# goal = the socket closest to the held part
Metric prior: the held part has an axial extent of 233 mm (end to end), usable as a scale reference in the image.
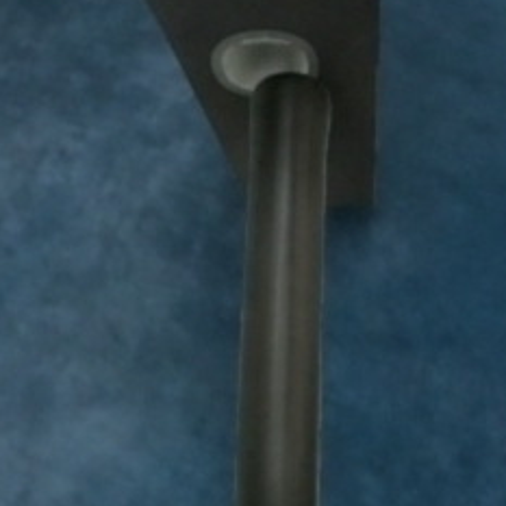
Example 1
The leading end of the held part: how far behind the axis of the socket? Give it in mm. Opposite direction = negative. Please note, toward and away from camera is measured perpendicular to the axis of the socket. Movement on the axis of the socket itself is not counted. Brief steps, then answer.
Leading end at (291, 96), socket at (265, 66)
Gap along the axis ≈ 5.4 mm
Pushed straight in, it lands at (291, 81)
Its miss has a component of 14.7 px away from the viewer
Scale that way ≈ 2.14 px/mm
Offset = 14.7 / 2.14 = 6.9 mm
Answer: 6.9

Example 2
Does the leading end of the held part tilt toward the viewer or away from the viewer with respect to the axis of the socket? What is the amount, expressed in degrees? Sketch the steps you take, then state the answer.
If it were straight, the held part would be seen about 55° from end-on
It's seen about 49° from end-on
Its rear end leans 55 - 49 = 6° toward the viewer, so its leading end points away from the viewer
Answer: 6° away

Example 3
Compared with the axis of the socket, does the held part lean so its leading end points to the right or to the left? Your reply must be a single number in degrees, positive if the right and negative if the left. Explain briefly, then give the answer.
Leading end at (291, 96)
50 mm back along its center line: (284, 257)
If it were straight, that would be at (289, 266)
The difference has a component of 5.5 px to the left
At about 4.49 px/mm, that's 5.5 / 4.49 = 1.2 mm
Its rear end leans asin(1.2 / 50) = 1° that way, so its leading end points to the right
Answer: 1
